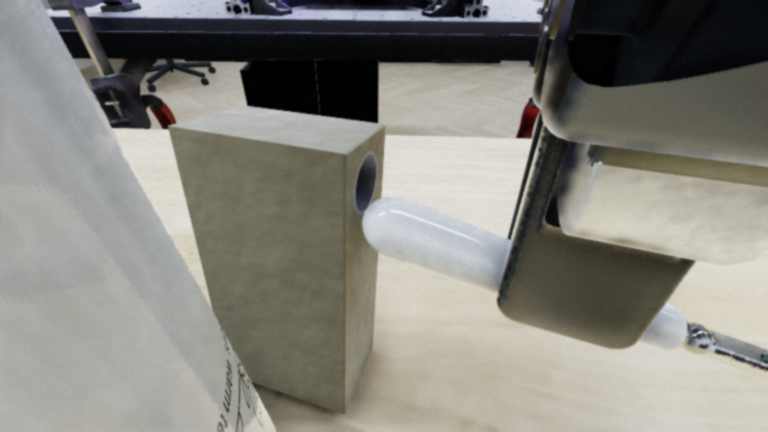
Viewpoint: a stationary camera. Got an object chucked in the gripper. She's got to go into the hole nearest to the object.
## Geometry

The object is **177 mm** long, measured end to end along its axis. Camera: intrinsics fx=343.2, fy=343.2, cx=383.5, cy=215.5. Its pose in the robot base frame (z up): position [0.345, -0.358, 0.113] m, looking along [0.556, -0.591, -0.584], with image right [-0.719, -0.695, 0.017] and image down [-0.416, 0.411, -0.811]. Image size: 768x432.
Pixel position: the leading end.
(365, 214)
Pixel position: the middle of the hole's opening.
(366, 183)
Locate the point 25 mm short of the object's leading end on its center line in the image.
(477, 256)
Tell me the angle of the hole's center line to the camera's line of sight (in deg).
73
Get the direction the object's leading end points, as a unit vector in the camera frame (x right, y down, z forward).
[-0.92, -0.33, 0.22]
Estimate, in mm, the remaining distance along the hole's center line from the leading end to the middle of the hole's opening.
2.8 mm
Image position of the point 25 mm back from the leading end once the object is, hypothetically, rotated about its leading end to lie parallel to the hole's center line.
(482, 238)
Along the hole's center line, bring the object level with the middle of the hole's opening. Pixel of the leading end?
(352, 212)
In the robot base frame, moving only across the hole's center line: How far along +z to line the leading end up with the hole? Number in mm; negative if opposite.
+2.4
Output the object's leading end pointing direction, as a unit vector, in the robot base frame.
[0.92, 0.37, 0.12]
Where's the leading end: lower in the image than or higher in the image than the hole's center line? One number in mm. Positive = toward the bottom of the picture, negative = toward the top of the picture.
+7.1
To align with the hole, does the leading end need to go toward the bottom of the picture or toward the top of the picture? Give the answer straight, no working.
Up
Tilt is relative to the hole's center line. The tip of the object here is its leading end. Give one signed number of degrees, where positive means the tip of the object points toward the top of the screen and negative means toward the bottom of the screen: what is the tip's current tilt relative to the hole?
9
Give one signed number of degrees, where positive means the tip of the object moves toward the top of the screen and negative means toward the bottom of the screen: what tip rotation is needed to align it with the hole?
-9
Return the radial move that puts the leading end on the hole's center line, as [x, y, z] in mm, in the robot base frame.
[4.0, -8.0, 2.4]
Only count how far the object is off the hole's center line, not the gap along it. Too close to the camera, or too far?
Too close.
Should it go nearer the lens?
No
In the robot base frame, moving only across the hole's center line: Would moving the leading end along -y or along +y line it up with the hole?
-y
